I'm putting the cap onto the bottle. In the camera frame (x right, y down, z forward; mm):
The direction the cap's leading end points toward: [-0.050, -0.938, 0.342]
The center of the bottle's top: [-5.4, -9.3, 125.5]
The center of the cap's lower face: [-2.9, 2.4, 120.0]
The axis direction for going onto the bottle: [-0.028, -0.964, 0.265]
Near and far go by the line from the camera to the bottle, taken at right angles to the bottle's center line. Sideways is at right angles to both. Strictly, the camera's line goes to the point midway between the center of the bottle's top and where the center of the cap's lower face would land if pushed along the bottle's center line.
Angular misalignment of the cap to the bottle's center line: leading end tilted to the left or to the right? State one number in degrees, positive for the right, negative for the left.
-1
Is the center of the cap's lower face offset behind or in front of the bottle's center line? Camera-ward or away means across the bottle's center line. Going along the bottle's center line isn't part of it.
In front
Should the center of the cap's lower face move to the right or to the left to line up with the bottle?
Left
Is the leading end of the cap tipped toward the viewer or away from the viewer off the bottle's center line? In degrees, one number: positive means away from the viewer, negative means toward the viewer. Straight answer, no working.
+5
